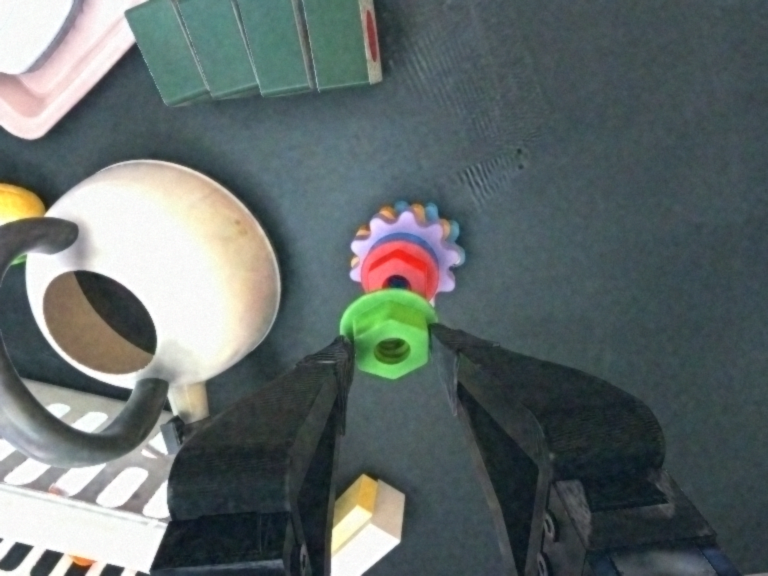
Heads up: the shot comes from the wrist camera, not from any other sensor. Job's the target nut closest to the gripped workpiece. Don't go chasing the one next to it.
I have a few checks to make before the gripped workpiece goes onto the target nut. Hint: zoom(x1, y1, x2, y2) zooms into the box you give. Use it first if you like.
zoom(280, 190, 490, 400)
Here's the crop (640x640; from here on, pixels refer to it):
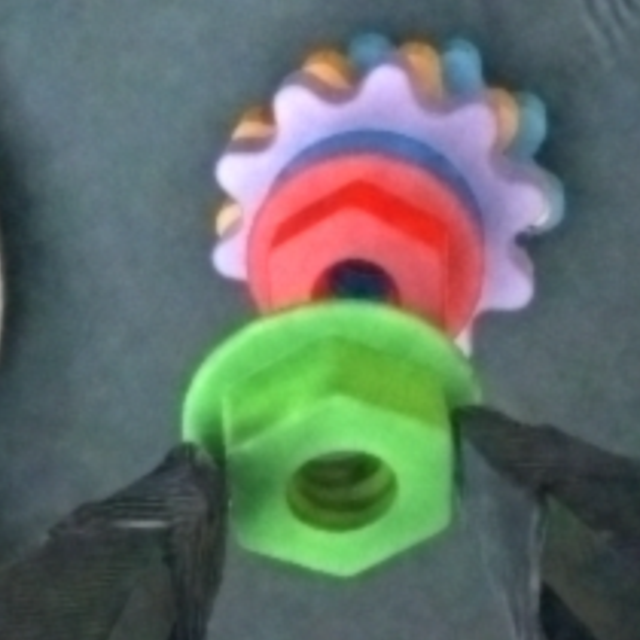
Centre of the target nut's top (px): [355, 301]
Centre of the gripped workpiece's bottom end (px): [331, 414]
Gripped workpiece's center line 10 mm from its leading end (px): [339, 473]
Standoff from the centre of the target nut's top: 0.0304 m
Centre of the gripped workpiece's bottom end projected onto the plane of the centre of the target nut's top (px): [358, 302]
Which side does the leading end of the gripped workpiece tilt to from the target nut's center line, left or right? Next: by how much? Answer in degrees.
Left, 13.9°
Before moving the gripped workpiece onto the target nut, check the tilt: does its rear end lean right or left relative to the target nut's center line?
Right
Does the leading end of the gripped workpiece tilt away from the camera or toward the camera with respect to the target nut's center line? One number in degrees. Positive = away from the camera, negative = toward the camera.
-8.5
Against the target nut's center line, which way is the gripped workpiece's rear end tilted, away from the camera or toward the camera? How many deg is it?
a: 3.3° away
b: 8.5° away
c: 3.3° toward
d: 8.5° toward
b
